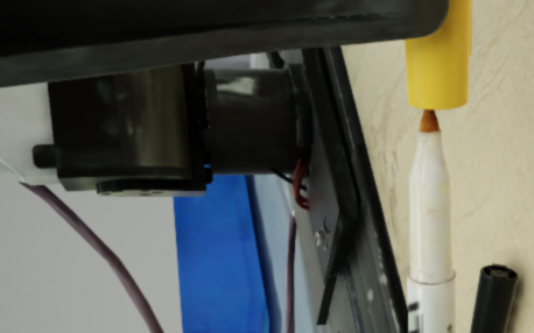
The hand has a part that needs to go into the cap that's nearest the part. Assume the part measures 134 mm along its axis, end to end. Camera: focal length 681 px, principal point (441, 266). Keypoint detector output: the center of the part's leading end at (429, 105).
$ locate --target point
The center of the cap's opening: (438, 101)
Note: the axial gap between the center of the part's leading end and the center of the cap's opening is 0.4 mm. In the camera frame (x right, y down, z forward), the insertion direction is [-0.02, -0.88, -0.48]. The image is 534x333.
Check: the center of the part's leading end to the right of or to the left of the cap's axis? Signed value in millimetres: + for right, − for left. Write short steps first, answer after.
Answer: Leading end at (429, 105), cap at (438, 101)
Gap along the axis ≈ 0.4 mm
Pushed straight in, it lands at (429, 102)
Its miss has a component of 9.1 px left
Scale that way ≈ 5.58 px/mm
Offset = 9.1 / 5.58 = 1.6 mm
Final answer: -1.6
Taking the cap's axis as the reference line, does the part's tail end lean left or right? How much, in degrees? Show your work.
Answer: Leading end at (429, 105)
30 mm back along its center line: (431, 257)
If it were straight, that would be at (433, 253)
The difference has a component of 1.9 px left
At about 5.02 px/mm, that's 1.9 / 5.02 = 0.4 mm
Its tail end leans asin(0.4 / 30) = 1° that way, so its leading end points right
Final answer: 1° left
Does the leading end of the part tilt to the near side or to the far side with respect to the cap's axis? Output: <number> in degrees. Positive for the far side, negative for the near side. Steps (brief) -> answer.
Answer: Leading end at (429, 105)
30 mm back along its center line: (431, 257)
If it were straight, that would be at (433, 253)
The difference has a component of 3.9 px to the near side
At about 2.35 px/mm, that's 3.9 / 2.35 = 1.7 mm
Its tail end leans asin(1.7 / 30) = 3° that way, so its leading end points to the far side
Final answer: 3
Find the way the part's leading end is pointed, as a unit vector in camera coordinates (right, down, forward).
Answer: [-0.01, -0.90, -0.43]
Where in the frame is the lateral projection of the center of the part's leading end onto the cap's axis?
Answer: (438, 104)
